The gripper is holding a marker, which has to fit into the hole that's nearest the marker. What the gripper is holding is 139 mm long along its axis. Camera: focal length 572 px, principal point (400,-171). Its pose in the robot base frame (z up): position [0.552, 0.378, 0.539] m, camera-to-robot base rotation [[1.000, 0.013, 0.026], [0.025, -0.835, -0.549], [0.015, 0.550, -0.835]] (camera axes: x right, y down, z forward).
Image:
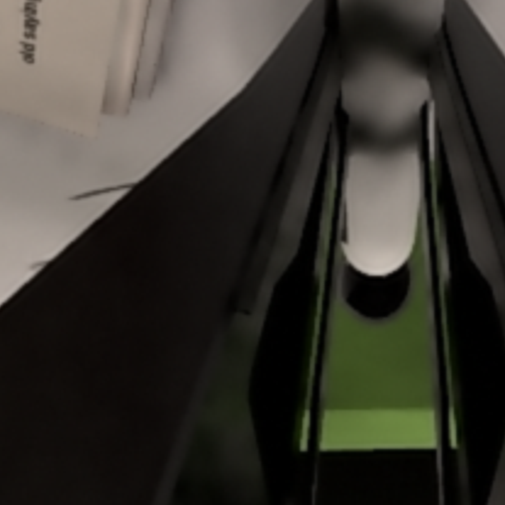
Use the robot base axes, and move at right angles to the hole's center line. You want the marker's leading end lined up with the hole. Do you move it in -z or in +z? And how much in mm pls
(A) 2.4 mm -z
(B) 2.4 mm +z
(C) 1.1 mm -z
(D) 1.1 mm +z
A
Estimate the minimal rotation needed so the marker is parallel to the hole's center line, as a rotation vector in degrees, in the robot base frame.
[-2, 0, 0]
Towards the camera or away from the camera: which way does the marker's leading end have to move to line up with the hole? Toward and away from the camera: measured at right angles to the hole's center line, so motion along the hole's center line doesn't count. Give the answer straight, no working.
Away
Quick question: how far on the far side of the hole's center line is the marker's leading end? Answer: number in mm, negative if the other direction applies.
-2.4
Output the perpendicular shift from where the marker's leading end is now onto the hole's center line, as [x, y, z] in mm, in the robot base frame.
[0.0, 0.0, -2.4]
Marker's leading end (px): (377,233)
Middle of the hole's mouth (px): (375,276)
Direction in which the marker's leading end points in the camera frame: [-0.04, 0.82, 0.58]
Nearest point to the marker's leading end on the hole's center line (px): (377,221)
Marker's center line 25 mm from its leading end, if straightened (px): (380,178)
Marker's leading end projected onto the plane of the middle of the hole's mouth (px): (375,288)
